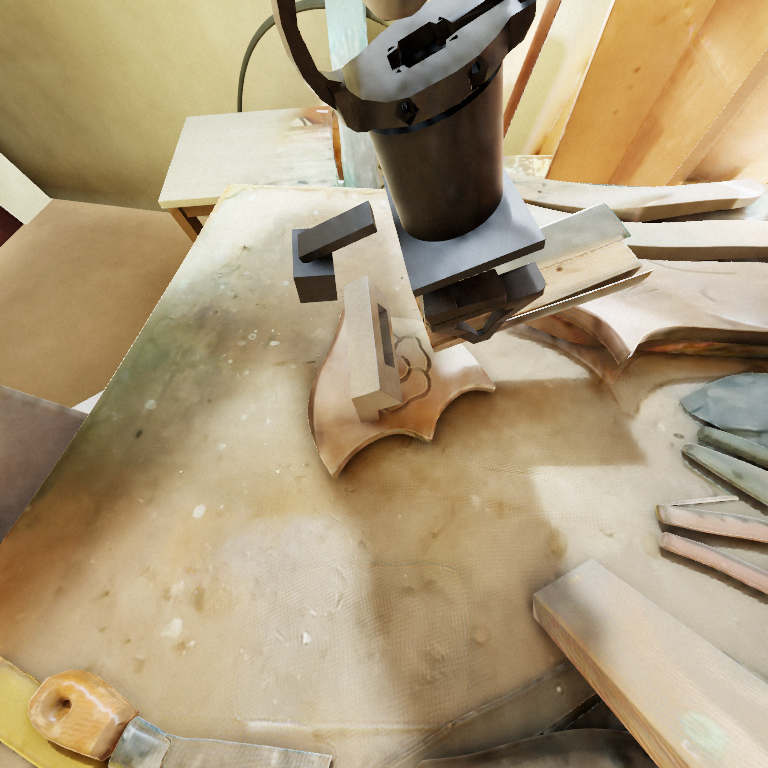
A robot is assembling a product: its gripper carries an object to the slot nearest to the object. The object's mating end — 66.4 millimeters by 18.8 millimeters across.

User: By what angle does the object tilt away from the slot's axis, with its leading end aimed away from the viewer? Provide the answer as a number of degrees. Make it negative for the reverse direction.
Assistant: -12

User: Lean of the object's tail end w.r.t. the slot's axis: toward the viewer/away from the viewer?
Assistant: away

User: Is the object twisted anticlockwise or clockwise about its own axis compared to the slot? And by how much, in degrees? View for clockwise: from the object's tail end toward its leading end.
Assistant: anticlockwise, 1°

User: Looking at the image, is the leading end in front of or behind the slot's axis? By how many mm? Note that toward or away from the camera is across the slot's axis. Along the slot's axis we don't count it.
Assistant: Can't tell exactly from this view: probably between 4.0 mm in front and 8.0 mm behind. I'd look again from closer, or from another side.

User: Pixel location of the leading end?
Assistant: (422, 319)

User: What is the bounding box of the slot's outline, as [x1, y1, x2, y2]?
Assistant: [377, 304, 394, 367]

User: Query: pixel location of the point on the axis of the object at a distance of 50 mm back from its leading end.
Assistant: (479, 297)

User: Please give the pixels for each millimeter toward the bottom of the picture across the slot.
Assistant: 1.1

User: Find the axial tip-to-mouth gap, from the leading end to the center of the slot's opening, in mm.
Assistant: 36.3 mm

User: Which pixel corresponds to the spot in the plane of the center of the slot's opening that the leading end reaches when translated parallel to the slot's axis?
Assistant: (385, 334)

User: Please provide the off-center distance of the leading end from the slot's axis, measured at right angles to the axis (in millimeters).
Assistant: 0.3 mm
